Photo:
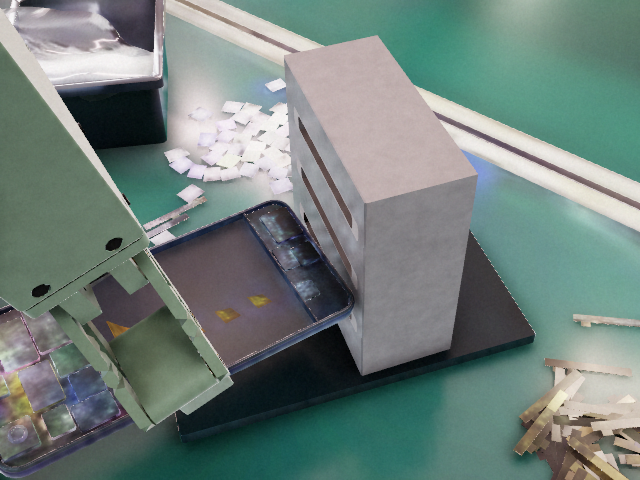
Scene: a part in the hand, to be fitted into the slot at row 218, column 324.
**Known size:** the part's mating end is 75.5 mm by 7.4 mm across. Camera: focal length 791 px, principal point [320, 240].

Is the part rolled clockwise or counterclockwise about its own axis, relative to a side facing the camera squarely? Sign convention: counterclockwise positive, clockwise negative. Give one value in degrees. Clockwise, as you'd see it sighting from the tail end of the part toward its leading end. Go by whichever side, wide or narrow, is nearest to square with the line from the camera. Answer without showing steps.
+29
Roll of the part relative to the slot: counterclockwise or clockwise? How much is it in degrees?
clockwise, 10 deg
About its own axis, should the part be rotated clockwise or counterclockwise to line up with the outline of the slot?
counterclockwise
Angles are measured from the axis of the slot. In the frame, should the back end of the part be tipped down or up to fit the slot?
up
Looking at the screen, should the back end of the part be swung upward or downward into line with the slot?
upward
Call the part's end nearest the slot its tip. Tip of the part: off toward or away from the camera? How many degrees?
Away, 12°
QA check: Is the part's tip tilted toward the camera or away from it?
The tip is tilted 12° away from the camera.
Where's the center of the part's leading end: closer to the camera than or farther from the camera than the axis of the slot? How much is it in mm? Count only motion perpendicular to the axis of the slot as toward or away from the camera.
Can't tell exactly from this view: somewhere between 10 mm closer and 0 mm. I'd look again from closer, or from another side.
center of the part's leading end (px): [320, 250]
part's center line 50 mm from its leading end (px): [230, 290]
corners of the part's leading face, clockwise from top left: [286, 198], [358, 296], [355, 305], [285, 207]
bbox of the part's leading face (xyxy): [285, 198, 358, 305]
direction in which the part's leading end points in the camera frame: [0.84, -0.37, 0.39]
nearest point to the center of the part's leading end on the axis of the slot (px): [310, 222]
